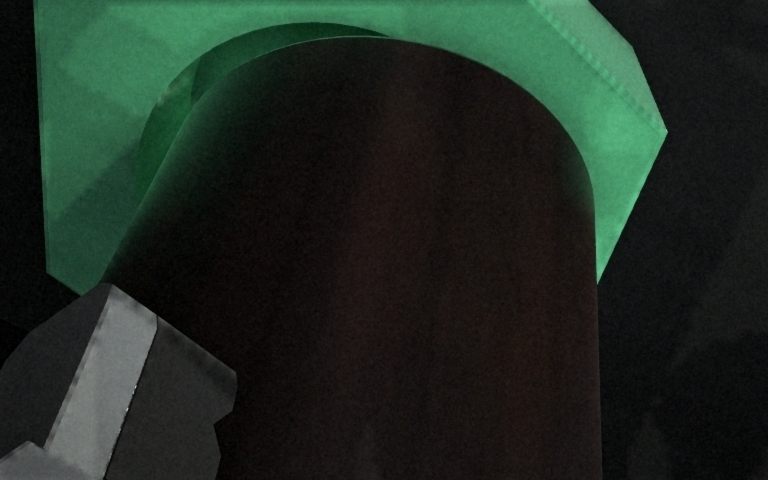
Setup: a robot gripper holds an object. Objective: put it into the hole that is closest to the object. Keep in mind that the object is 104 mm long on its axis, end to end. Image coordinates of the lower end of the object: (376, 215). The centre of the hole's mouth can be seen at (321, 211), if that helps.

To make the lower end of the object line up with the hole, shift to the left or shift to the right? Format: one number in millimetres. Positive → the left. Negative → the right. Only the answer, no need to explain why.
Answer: 11.1
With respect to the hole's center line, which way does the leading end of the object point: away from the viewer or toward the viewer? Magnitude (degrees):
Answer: Toward, 14°
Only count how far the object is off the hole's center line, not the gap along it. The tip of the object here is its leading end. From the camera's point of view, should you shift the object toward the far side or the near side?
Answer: The far side
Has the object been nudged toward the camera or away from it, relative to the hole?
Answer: Toward it
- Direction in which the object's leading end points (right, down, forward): [0.16, -0.73, 0.67]
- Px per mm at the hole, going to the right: 4.6
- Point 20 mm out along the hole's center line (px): (303, 264)
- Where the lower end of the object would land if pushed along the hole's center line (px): (384, 180)
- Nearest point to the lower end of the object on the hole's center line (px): (309, 247)
